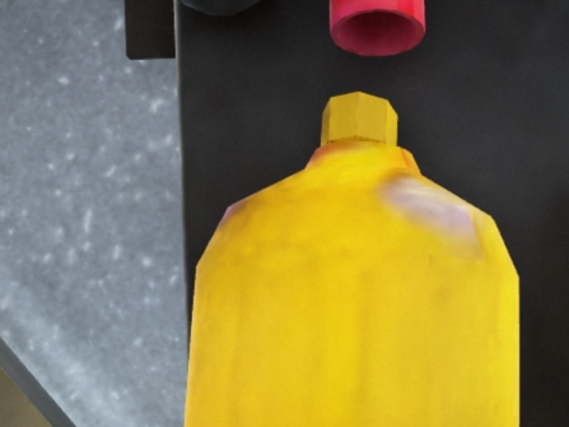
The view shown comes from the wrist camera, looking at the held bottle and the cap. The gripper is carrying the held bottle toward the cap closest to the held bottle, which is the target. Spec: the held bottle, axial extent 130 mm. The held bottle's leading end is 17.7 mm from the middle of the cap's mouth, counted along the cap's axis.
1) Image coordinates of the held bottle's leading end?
[360, 114]

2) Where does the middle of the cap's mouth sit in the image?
[377, 33]

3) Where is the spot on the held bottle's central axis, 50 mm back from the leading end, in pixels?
[348, 357]

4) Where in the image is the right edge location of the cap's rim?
[417, 34]

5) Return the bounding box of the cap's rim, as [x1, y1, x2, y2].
[338, 10, 417, 53]

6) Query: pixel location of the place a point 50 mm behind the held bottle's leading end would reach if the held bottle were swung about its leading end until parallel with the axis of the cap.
[362, 355]

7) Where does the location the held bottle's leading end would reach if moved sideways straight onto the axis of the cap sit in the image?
[378, 119]

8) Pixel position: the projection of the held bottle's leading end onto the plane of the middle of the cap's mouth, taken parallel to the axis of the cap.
[359, 26]

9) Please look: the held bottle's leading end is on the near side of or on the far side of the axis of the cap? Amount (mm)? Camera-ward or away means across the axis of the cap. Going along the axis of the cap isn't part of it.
Near side, 2.9 mm

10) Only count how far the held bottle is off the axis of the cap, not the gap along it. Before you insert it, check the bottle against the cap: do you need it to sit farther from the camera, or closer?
Farther

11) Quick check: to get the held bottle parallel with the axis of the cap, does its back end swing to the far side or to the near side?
Far side

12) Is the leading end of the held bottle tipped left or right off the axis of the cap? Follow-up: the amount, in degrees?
Right, 2.8 deg

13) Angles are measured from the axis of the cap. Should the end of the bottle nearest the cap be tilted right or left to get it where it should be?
left
